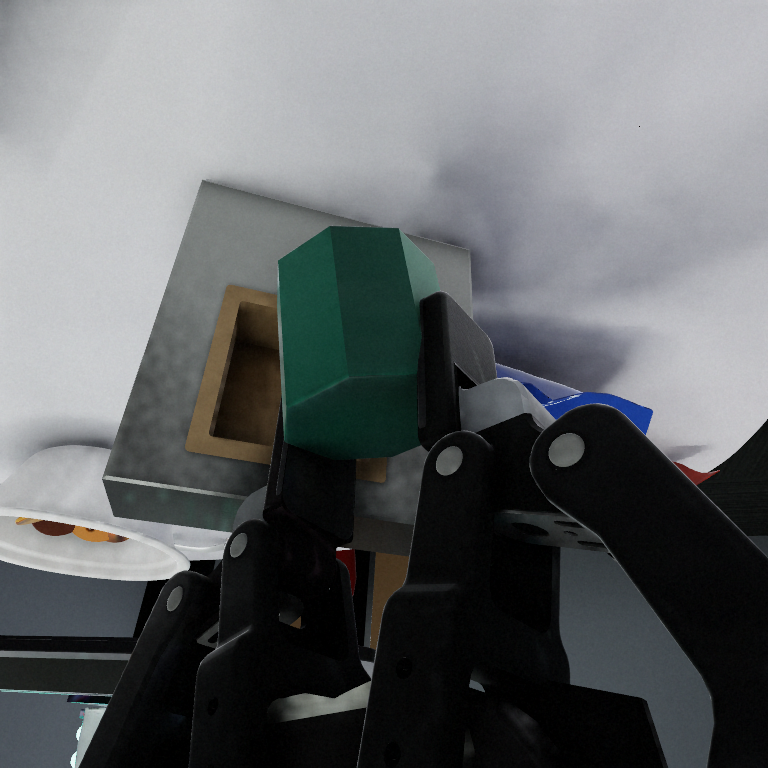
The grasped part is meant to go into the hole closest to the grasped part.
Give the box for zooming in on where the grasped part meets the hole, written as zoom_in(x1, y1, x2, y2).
zoom_in(90, 230, 510, 650)
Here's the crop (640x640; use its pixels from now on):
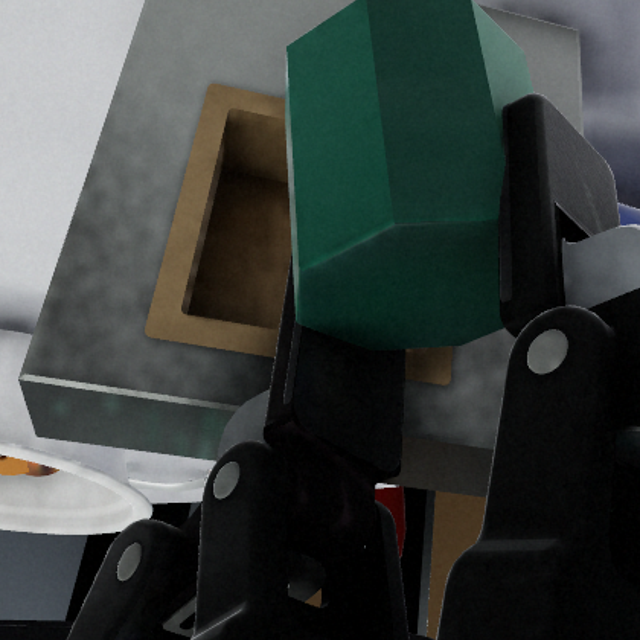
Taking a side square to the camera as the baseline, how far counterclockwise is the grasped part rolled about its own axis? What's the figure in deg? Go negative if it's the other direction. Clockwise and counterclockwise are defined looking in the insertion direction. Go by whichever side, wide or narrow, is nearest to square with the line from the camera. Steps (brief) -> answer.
Across its leading end, its midline runs from [345, 244] to [454, 241]
Square to the camera, that would run from [347, 229] to [453, 255]
So it's rolled about 18° counterclockwise
Final answer: 18
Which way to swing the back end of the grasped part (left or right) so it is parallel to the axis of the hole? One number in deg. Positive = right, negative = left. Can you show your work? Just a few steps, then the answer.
Leading end at [400, 242]
30 mm back along its center line: [427, 130]
If it were straight, that would be at [452, 135]
The difference has a component of 24.9 px left
At about 7.2 px/mm, that's 24.9 / 7.2 = 3.5 mm
Its back end leans asin(3.5 / 30) = 7° that way, so its leading end points right
Final answer: 7
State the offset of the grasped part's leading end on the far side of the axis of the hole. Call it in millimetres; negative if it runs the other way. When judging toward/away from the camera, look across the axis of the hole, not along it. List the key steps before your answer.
Leading end at [400, 242], hole at [322, 225]
Gap along the axis ≈ 16.6 mm
Pushed straight in, it lands at [378, 287]
Its miss has a component of 37.3 px closer to the camera
Scale that way ≈ 4.64 px/mm
Offset = 37.3 / 4.64 = 8.0 mm
Final answer: -8.0
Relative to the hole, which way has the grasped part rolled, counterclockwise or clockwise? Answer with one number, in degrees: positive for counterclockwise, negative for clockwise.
11
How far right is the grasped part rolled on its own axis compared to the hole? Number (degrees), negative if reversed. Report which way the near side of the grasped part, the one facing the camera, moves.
11
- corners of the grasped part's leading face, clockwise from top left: [337, 148], [438, 148], [471, 347], [355, 353]
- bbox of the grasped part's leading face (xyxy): [337, 148, 471, 353]
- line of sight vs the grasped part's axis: 32 degrees
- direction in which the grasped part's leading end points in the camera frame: [-0.17, 0.53, 0.83]
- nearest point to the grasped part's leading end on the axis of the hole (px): [339, 175]
